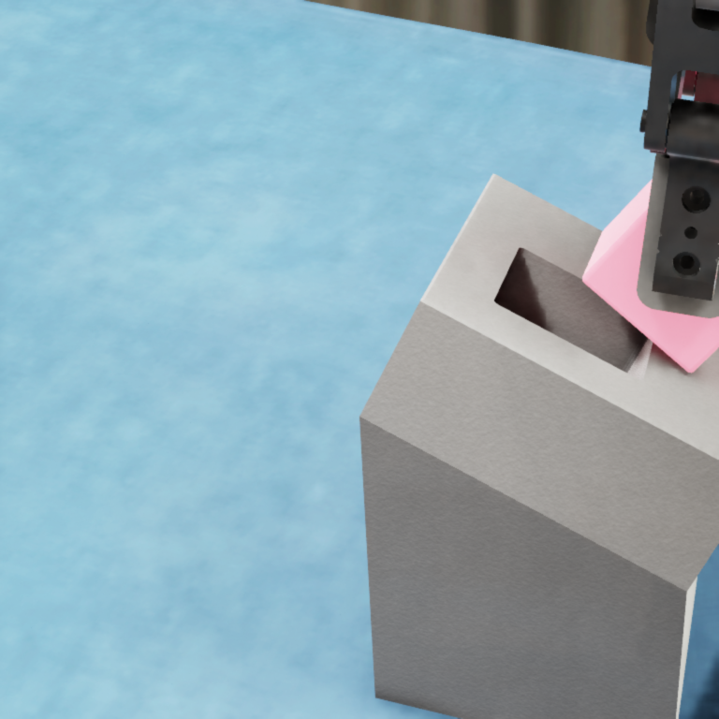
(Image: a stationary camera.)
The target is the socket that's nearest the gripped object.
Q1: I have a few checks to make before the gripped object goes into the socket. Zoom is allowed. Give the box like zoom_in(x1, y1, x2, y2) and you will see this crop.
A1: zoom_in(389, 130, 719, 460)
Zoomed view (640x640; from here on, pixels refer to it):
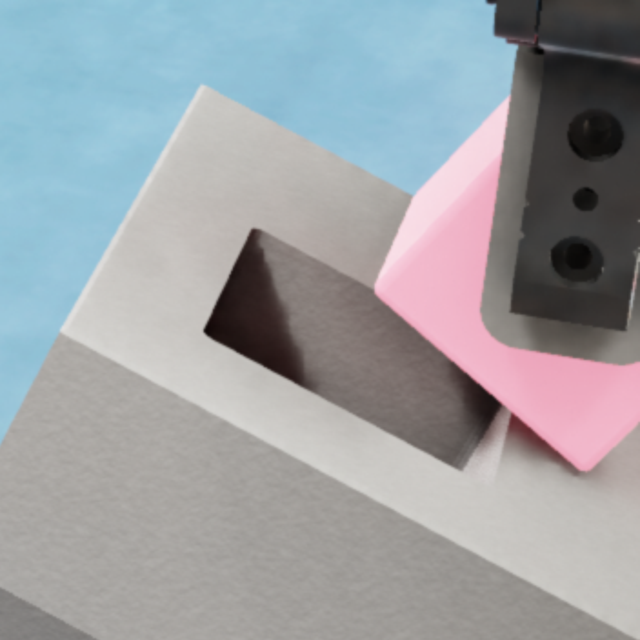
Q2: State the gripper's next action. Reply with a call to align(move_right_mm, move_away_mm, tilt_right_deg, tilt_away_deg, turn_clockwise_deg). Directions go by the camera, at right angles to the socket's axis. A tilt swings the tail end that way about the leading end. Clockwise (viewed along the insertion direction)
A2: align(-12.8, -14.8, -13, 0, -1)
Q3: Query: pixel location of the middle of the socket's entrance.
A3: (367, 351)
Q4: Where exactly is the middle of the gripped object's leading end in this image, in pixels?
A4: (494, 334)
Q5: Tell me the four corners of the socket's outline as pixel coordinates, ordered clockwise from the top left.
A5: (253, 225), (522, 368), (492, 488), (201, 333)
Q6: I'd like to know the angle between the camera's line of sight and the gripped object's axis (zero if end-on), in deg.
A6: 70
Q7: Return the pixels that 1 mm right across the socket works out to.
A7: 7.9
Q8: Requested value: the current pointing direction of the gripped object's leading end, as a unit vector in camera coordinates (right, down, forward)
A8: [-0.60, 0.66, 0.46]
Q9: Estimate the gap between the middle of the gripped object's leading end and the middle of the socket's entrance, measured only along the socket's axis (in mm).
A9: 4.8
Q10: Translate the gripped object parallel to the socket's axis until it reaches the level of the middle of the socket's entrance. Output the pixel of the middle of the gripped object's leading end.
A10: (476, 364)
